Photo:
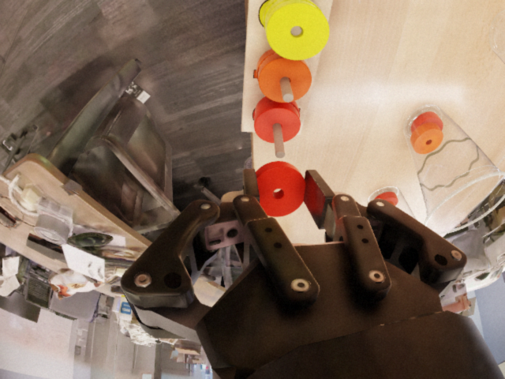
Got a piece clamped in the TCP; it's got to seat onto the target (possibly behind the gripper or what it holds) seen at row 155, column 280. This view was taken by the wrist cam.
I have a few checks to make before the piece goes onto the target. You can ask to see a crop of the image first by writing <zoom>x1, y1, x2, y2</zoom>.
<zoom>230, 130, 330, 230</zoom>
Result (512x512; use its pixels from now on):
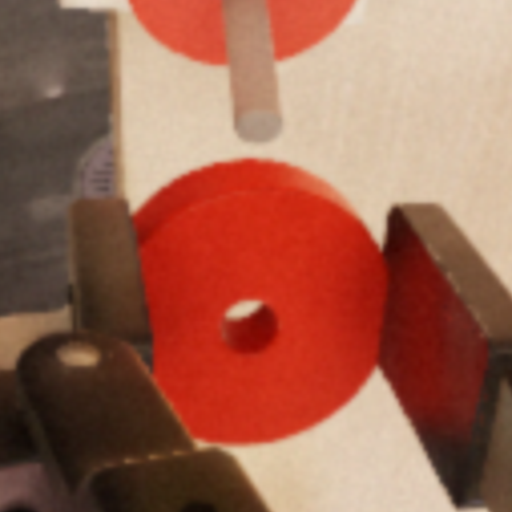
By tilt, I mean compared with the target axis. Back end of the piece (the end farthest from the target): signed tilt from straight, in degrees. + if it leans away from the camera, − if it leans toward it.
-26°
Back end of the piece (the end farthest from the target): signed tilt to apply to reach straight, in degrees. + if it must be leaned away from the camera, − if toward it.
26°
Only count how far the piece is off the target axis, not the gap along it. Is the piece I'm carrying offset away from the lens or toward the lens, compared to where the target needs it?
It's offset away from the lens.
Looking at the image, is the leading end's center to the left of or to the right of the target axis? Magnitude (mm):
Left, 4.7 mm
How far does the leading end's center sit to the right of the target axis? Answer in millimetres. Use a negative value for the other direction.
-4.7
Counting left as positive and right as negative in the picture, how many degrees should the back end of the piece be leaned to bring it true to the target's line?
8°
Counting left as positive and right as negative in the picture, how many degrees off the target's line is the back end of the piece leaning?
-8°
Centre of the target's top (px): (259, 129)
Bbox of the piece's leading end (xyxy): [103, 157, 374, 407]
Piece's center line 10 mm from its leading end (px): (254, 323)
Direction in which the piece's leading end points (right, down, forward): [-0.09, -0.45, 0.89]
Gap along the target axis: 20.4 mm
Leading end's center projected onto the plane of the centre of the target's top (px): (230, 173)
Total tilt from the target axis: 27 degrees
